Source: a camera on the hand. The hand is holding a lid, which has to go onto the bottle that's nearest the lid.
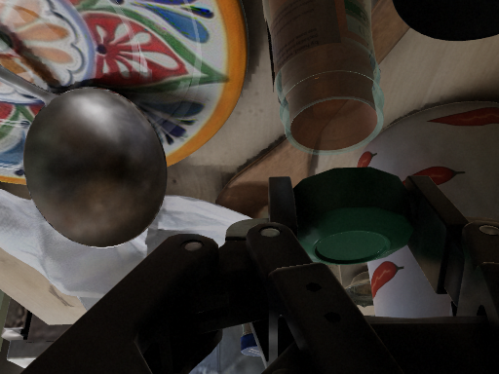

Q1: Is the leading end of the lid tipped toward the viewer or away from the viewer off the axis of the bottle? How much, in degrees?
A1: 3° away
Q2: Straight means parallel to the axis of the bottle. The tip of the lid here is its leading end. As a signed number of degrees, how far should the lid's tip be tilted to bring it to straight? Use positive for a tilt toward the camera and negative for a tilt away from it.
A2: +3°
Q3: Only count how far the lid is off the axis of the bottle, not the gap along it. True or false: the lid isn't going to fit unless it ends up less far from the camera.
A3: True
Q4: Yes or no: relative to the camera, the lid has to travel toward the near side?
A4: Yes
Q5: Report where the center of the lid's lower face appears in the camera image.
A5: [344, 201]
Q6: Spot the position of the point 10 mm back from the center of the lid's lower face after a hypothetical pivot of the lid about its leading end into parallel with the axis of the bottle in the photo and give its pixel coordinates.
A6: [348, 228]
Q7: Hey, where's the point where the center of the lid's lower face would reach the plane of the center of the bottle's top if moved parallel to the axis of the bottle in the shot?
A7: [335, 137]
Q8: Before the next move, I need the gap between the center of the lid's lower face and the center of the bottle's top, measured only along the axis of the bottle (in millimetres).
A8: 26.4
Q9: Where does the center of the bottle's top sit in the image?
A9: [334, 128]
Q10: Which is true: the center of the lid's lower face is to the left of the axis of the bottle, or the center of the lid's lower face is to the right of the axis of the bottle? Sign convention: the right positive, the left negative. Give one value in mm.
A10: 0.1
